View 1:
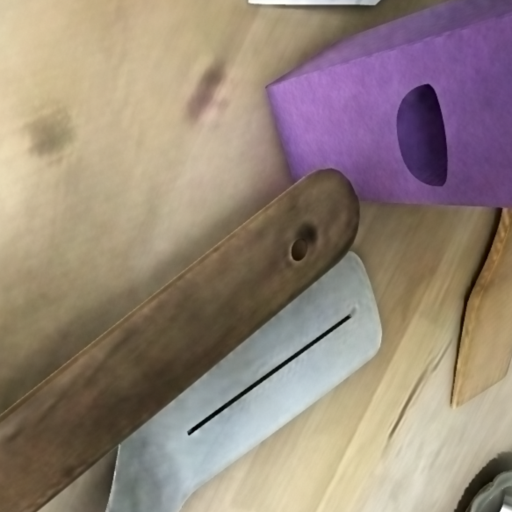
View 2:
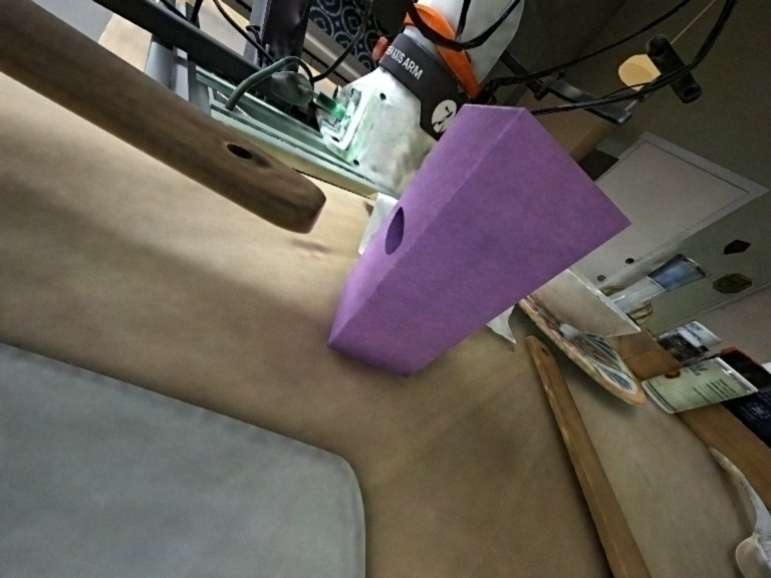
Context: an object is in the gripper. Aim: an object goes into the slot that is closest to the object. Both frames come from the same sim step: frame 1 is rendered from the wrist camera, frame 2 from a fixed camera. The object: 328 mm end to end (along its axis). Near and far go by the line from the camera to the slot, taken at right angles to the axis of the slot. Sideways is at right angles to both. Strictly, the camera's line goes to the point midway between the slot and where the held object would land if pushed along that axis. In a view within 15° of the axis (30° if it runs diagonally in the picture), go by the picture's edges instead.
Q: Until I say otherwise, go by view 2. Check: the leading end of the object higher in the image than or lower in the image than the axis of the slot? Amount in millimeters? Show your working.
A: Leading end at [317, 218], slot at [394, 231]
Gap along the axis ≈ 23.9 mm
Pushed straight in, it lands at [381, 254]
Its miss has a component of 26.6 px down in the image
Scale that way ≈ 2.92 px/mm
Offset = 26.6 / 2.92 = 9.1 mm
So: 9.1 mm lower
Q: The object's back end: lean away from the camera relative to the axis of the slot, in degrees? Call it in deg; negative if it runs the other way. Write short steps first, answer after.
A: If it were straight, the object would be seen about 94° from end-on
It's seen about 93° from end-on
Its back end leans 94 - 93 = 1° toward the camera, so its leading end points away from the camera
So: -1
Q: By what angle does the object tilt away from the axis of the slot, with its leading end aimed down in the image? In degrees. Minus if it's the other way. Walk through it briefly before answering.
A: Leading end at [317, 218]
50 mm back along its center line: [124, 102]
If it were straight, that would be at [124, 107]
The difference has a component of 4.6 px up in the image
At about 4.29 px/mm, that's 4.6 / 4.29 = 1.1 mm
Its back end leans asin(1.1 / 50) = 1° that way, so its leading end points down in the image
So: 1
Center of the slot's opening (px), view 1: [420, 139]
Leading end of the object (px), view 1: [341, 200]
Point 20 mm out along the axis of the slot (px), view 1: [373, 175]
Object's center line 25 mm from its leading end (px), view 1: [281, 248]
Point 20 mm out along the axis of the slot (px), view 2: [342, 198]
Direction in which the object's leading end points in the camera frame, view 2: [0.83, 0.45, 0.33]
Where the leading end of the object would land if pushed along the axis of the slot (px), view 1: [395, 158]
